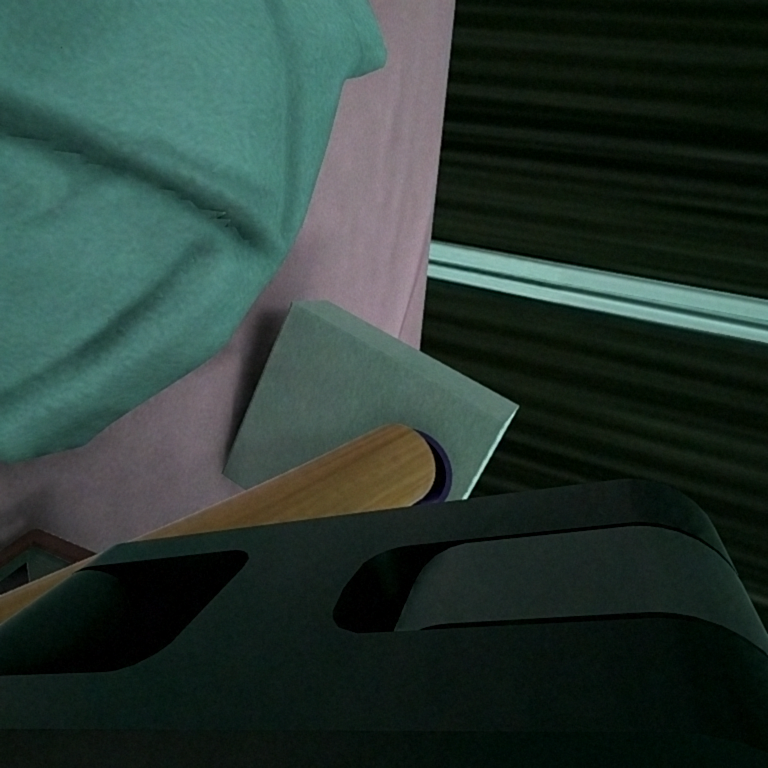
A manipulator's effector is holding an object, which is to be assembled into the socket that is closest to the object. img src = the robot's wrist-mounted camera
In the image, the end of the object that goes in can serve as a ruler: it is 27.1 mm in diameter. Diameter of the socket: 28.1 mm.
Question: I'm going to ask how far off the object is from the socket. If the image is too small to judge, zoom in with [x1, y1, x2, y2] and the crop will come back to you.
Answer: [260, 330, 510, 580]
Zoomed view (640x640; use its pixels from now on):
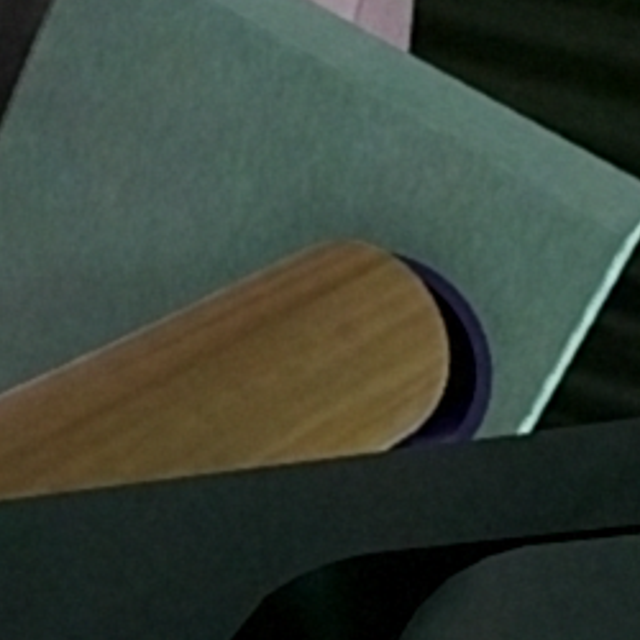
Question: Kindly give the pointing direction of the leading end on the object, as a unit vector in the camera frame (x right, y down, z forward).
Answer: [0.52, -0.18, 0.84]
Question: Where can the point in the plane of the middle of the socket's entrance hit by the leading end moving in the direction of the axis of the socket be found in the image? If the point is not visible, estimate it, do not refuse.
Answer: (393, 310)
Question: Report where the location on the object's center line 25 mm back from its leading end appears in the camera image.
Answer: (254, 399)
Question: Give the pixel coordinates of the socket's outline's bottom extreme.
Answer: (377, 461)
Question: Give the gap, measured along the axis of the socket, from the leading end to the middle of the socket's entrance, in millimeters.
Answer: 14
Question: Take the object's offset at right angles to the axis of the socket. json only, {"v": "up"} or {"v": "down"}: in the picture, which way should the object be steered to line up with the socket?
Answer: {"v": "down"}
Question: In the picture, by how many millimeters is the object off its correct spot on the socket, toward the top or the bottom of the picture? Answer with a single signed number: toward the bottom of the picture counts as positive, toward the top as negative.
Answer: -8 mm
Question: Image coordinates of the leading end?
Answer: (360, 337)
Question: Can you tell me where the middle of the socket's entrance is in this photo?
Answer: (378, 365)
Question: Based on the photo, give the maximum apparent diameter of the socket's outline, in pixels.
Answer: 203
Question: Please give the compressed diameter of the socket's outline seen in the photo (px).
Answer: 182
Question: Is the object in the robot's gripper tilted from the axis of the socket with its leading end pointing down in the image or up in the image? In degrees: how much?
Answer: 3° up
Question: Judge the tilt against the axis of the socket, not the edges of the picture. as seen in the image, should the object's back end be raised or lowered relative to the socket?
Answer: it should be raised.
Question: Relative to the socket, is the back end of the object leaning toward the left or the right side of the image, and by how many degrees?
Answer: Toward the left side, 11 degrees
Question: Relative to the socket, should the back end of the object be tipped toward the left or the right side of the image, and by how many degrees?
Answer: Toward the right side, 11 degrees
